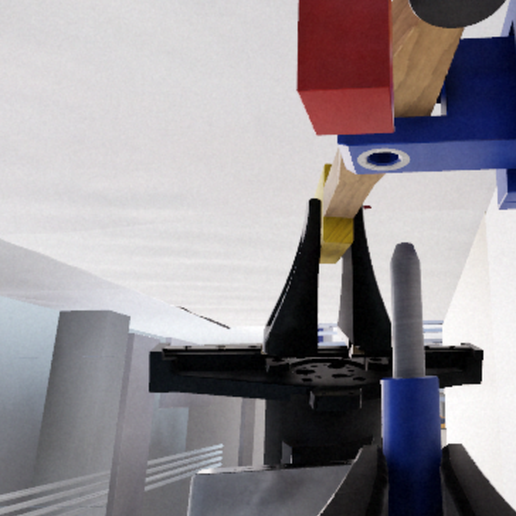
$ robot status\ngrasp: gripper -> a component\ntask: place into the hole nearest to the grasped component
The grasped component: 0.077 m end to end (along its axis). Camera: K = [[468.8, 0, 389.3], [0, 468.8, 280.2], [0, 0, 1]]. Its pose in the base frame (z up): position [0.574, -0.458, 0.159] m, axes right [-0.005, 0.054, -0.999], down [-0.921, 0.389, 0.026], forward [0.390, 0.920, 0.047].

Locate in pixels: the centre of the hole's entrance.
(383, 159)
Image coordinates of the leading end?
(404, 244)
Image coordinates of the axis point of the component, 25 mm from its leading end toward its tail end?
(408, 340)
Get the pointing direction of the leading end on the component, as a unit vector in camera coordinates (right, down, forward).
[-0.03, -0.98, 0.17]
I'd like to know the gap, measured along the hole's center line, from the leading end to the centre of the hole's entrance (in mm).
26.5
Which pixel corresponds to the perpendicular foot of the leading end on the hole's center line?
(386, 250)
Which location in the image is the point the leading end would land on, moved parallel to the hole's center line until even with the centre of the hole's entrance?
(400, 149)
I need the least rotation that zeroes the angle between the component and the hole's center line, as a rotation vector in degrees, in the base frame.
[0, 0, 0]
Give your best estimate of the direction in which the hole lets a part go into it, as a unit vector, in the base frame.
[0.97, -0.23, 0.01]
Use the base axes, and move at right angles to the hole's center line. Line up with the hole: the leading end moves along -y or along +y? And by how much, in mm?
6.1 mm +y
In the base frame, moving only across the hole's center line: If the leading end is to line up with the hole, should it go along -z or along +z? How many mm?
5.1 mm +z
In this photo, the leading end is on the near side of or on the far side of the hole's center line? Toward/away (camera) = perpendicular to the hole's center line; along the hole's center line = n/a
near side
